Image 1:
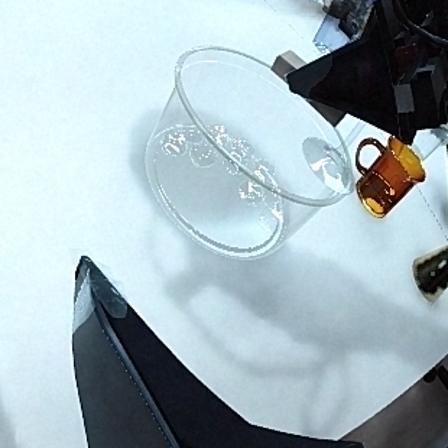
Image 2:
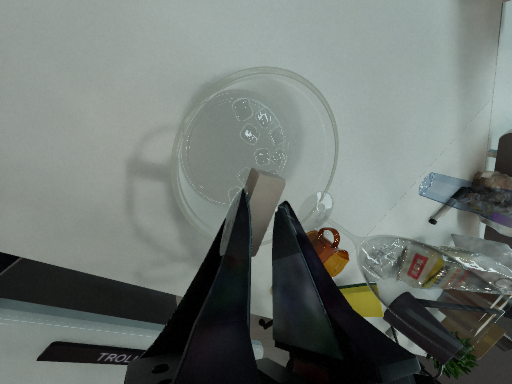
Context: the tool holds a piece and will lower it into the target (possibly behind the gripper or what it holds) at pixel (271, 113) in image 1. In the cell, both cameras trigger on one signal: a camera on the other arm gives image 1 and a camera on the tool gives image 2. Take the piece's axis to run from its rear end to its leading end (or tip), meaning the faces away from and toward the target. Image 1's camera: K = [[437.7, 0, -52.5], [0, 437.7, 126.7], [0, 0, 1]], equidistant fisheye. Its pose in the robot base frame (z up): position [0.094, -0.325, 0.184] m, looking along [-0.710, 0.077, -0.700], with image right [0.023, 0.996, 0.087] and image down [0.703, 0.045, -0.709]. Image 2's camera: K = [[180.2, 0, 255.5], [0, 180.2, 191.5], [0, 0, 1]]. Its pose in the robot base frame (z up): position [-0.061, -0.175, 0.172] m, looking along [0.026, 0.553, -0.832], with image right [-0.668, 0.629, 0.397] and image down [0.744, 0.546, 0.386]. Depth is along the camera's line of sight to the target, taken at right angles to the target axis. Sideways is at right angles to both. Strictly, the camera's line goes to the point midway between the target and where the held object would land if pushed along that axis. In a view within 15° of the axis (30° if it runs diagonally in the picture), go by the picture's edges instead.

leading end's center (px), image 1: [307, 93]
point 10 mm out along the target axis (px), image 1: [278, 102]
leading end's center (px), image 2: [251, 210]
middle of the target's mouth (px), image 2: [269, 174]
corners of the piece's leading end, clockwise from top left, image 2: [251, 166], [279, 175], [250, 247], [223, 244]
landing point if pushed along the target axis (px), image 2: [232, 186]
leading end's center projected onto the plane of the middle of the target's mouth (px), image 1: [273, 143]
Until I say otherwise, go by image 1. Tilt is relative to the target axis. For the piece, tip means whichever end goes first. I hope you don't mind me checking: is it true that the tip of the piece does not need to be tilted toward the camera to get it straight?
No
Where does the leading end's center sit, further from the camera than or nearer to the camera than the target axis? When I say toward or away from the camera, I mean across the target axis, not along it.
nearer
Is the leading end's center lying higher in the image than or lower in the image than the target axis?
lower
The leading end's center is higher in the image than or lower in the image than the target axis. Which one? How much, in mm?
12.7 mm lower
